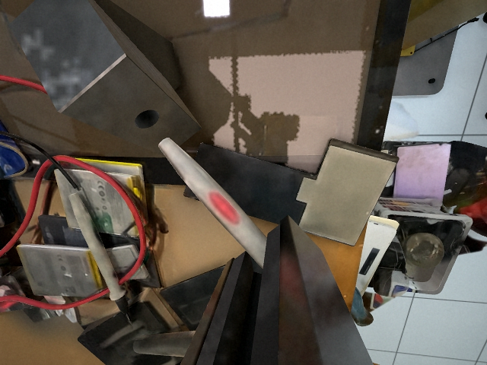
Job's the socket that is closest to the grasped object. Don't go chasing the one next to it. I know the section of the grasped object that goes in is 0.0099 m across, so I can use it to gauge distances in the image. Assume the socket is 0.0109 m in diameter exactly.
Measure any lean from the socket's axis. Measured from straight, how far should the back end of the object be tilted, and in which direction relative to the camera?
9.7°, toward the camera
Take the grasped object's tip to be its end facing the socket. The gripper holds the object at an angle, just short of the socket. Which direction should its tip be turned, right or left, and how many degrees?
Right, 8.2 degrees
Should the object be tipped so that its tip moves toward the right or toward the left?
Its tip should move toward the right.
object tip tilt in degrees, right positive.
-8.2
